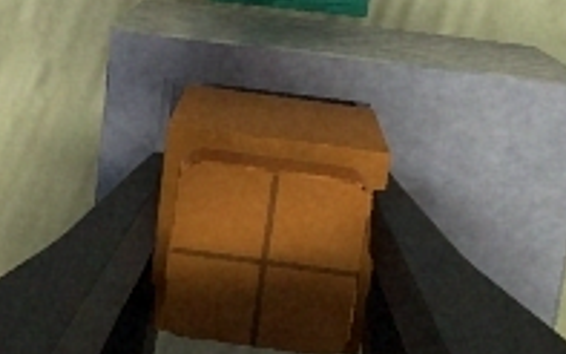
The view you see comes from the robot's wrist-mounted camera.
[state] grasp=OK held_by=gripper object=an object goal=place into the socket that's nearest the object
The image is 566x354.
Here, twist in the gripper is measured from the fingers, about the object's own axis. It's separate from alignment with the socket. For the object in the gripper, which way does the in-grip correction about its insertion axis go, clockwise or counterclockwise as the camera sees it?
counterclockwise
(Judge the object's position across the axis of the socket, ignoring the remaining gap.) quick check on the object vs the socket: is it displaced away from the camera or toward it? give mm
toward the camera, 1.6 mm
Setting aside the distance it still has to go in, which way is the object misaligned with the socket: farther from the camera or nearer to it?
Nearer
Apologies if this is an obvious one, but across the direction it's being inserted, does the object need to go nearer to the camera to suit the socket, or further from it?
further
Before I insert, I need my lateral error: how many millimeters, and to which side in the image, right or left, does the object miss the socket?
2.2 mm, right
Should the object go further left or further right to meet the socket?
left
